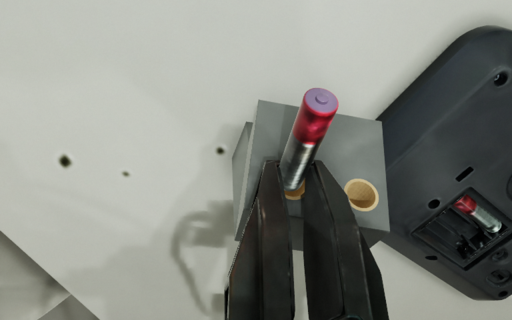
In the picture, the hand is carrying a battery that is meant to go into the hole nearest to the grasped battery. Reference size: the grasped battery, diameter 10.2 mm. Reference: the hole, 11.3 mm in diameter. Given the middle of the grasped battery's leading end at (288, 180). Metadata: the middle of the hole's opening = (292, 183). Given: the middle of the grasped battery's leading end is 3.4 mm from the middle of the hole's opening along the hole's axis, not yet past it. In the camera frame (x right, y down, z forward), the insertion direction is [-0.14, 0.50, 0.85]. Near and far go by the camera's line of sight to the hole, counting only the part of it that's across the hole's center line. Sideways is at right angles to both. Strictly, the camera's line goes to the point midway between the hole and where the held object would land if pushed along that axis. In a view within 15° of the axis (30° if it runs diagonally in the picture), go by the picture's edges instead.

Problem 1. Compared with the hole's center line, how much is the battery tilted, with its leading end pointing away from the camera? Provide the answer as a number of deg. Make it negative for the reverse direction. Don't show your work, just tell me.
-4.4
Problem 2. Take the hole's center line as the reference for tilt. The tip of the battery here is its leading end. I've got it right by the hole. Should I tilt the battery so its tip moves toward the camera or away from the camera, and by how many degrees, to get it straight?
Tip away from the camera, 4.4°
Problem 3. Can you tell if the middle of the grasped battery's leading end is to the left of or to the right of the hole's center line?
Left
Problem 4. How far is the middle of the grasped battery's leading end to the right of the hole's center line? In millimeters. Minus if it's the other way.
-1.7
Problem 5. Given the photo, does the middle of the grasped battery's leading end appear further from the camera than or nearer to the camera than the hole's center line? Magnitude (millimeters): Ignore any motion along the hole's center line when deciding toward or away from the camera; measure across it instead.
Nearer, 1.7 mm
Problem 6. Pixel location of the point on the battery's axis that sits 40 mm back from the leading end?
(318, 107)
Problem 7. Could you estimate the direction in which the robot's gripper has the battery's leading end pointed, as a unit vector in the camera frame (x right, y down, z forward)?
[-0.15, 0.57, 0.81]
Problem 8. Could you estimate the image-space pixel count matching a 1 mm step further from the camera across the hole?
2.3
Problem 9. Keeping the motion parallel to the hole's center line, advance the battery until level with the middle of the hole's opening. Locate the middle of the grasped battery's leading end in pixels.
(286, 184)
